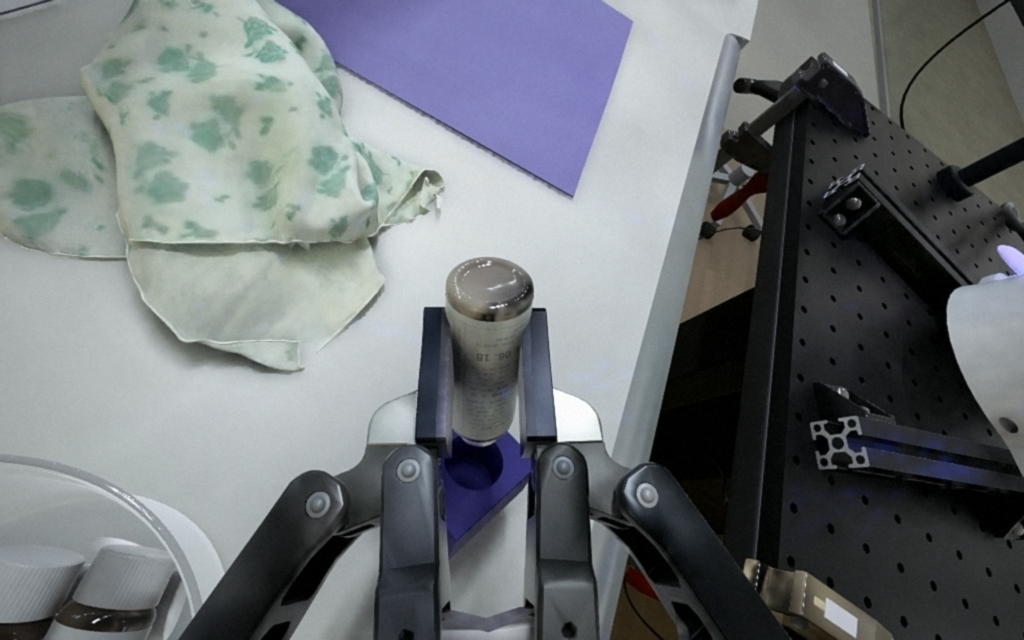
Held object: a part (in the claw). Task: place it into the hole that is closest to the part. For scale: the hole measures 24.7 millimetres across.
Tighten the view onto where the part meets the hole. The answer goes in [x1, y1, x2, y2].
[300, 200, 670, 570]
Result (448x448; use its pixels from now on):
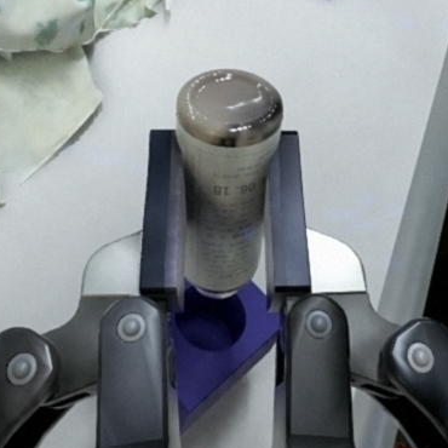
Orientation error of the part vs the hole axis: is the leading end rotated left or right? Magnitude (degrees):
Right, 10 degrees
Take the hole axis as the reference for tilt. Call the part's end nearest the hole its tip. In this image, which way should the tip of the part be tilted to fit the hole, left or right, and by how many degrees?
Left, 10 degrees
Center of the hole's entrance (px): (210, 315)
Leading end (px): (217, 275)
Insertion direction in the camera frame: [-0.27, 0.69, 0.67]
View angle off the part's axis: 33 degrees
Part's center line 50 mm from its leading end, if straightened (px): (262, 168)
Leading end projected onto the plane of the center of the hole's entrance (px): (203, 311)
